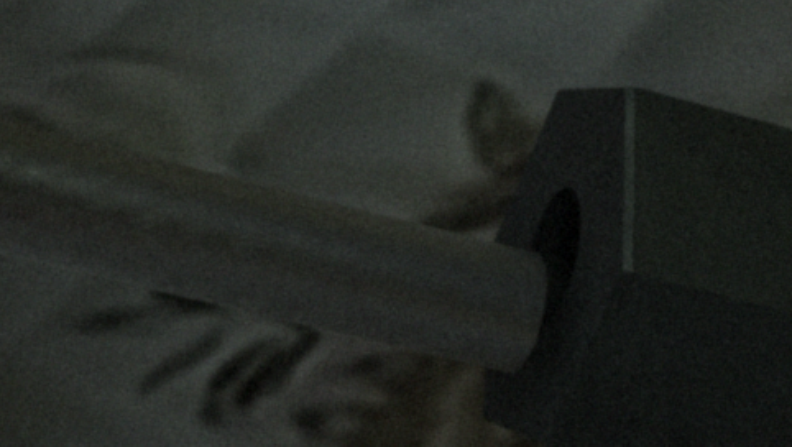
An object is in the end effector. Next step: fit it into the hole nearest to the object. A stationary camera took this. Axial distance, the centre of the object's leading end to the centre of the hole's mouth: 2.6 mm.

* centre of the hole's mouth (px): [552, 256]
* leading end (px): [522, 312]
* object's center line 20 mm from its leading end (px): [244, 245]
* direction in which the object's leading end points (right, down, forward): [0.92, 0.28, 0.28]
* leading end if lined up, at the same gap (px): [517, 248]
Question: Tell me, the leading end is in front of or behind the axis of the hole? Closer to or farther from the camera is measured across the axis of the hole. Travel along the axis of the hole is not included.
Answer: in front
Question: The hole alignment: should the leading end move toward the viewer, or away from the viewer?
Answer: away
